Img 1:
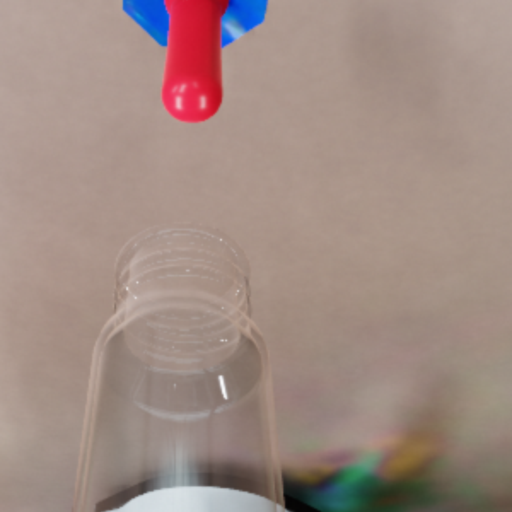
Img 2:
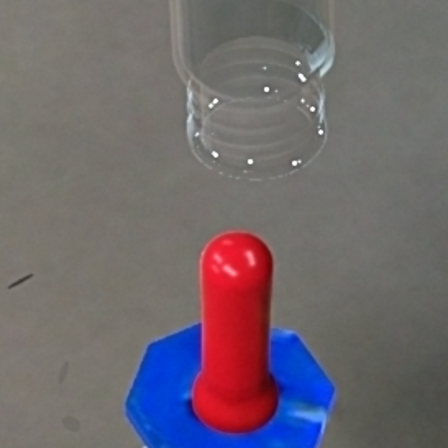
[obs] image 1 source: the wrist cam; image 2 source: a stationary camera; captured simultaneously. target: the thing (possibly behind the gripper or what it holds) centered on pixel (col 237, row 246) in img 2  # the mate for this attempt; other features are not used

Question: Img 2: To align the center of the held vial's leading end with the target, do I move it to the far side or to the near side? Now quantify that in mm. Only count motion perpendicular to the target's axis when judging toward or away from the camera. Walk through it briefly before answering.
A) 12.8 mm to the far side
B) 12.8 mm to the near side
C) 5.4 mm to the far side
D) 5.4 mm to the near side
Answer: Img 2: leading end at (257, 136), target at (237, 246)
Img 1: leading end at (182, 269), target at (191, 110)
Let g be the gap along the axis, d the offset away from img 2's camera, and s the offset to the right in img 2
s ≈ 3.1 mm
In img 2 it looks 18.3 mm out along the axis: 0.65 g + 0.76 d = 18.3
In img 1 it looks 27.4 mm out along the axis: 0.66 g - 0.64 d + 0.4 s = 27.4
Solving: g = 34.4 mm, d = -5.4 mm
=> C

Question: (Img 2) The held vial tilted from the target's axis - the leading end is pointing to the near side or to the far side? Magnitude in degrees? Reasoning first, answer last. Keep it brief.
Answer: If it were straight, the held vial would be seen about 42° from end-on
It's seen about 49° from end-on
Its rear end leans 49 - 42 = 7° to the far side, so its leading end points to the near side
=> Near side, 7°

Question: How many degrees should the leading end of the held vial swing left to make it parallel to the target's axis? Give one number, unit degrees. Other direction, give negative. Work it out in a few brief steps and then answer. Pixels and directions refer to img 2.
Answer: Leading end at (257, 136)
20 mm back along its center line: (253, 44)
If it were straight, that would be at (258, 53)
The difference has a component of 5.0 px left
At about 6.15 px/mm, that's 5.0 / 6.15 = 0.8 mm
Its rear end leans asin(0.8 / 20) = 2° that way, so its leading end points right
=> 2

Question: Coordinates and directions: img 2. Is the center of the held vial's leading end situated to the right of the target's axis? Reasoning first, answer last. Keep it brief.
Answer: Leading end at (257, 136), target at (237, 246)
Gap along the axis ≈ 34.4 mm
Pushed straight on, it lands at (255, 269)
Its miss has a component of 18.1 px right
Scale that way ≈ 5.78 px/mm
Offset = 18.1 / 5.78 = 3.1 mm
=> Yes

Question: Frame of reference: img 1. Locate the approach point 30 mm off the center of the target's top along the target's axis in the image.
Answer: (185, 226)

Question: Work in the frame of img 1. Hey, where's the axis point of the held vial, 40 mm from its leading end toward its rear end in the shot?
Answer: (178, 501)

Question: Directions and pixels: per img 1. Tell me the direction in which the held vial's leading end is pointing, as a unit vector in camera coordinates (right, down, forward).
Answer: [0.04, -0.56, 0.83]

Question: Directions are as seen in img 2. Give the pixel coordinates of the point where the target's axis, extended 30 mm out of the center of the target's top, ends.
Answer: (238, 129)

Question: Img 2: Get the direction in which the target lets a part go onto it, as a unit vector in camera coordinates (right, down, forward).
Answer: [0.03, 0.66, 0.75]

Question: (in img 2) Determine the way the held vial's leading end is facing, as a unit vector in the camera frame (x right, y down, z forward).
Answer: [0.07, 0.74, 0.67]

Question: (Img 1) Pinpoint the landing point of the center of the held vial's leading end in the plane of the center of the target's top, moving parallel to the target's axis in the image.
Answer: (189, 133)

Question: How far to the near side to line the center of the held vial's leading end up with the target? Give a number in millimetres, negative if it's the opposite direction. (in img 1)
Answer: 6.2

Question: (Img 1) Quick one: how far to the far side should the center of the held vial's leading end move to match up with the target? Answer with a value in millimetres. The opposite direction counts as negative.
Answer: -6.2
